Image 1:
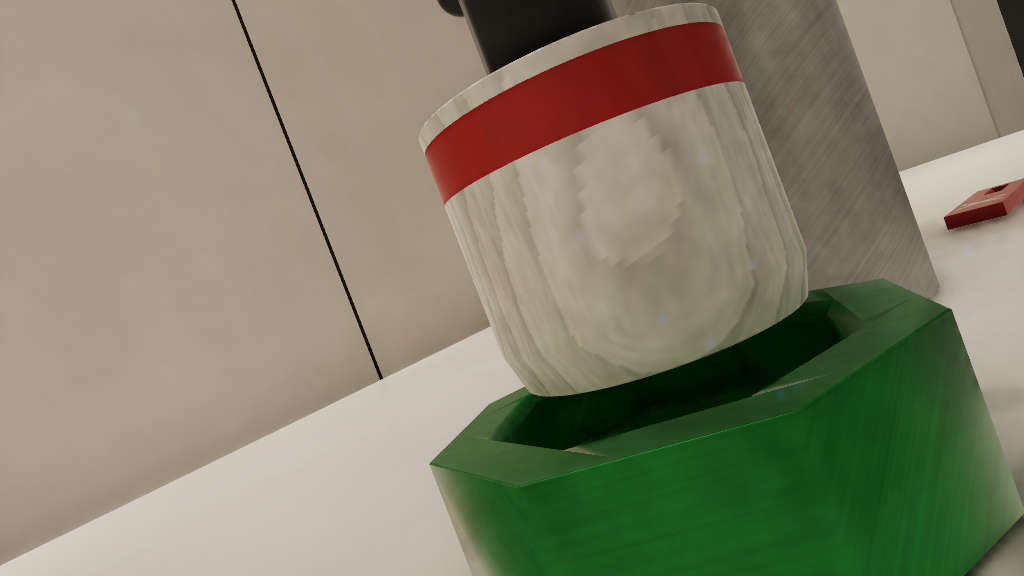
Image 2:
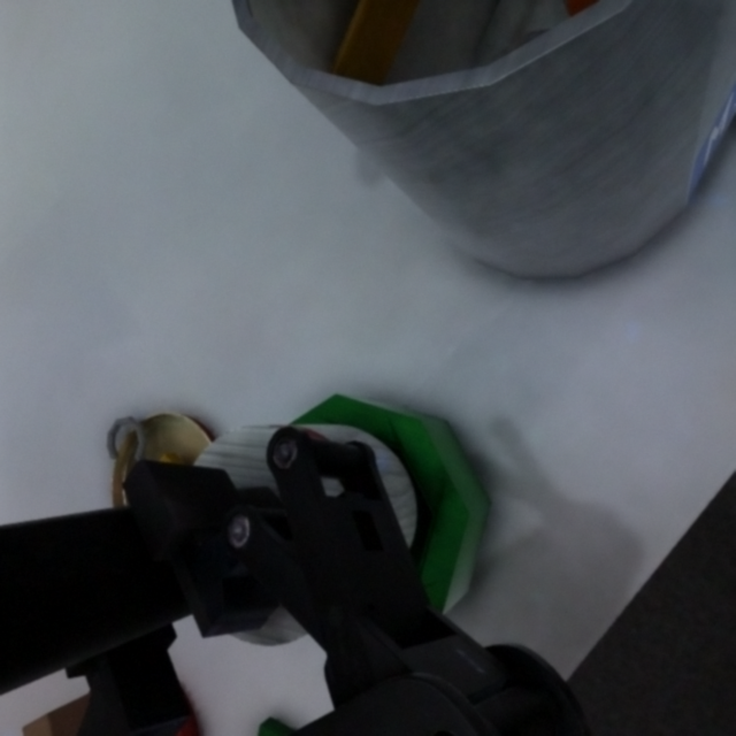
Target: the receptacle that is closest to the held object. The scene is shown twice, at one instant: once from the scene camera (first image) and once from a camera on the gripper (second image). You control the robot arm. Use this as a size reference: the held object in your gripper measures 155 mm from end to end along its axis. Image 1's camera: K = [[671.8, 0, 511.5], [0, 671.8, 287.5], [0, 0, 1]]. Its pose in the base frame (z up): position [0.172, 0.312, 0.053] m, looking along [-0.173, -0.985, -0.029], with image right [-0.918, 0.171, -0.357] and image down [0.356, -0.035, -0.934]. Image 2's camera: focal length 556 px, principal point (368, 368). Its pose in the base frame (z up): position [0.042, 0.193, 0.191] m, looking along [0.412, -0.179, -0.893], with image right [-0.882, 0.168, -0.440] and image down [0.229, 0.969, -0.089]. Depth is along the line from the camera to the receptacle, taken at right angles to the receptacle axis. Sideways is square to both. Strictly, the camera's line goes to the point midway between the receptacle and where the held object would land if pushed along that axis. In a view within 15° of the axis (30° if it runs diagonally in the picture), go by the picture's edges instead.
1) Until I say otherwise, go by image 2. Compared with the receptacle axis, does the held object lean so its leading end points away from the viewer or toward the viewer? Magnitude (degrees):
0°
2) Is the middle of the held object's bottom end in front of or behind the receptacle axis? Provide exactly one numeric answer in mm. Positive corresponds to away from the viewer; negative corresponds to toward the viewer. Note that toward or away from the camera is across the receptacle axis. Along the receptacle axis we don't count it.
-3.2
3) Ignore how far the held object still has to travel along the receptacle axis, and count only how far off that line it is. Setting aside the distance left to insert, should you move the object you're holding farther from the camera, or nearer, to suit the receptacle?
Farther
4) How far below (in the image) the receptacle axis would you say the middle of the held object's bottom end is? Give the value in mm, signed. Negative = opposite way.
-3.5
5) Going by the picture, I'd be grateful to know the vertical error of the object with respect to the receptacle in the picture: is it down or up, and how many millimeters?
Up, 3.5 mm
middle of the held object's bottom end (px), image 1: (661, 339)
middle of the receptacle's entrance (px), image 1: (663, 367)
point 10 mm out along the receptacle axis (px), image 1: (642, 310)
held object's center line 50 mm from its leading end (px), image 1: (556, 62)
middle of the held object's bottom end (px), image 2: (345, 507)
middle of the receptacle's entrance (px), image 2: (345, 518)
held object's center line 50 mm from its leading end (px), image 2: (244, 535)
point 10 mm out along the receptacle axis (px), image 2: (330, 523)
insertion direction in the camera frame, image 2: [0.44, 0.09, 0.89]
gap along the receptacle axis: 3.7 mm
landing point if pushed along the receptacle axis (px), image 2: (351, 505)
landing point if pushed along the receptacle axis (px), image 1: (668, 359)
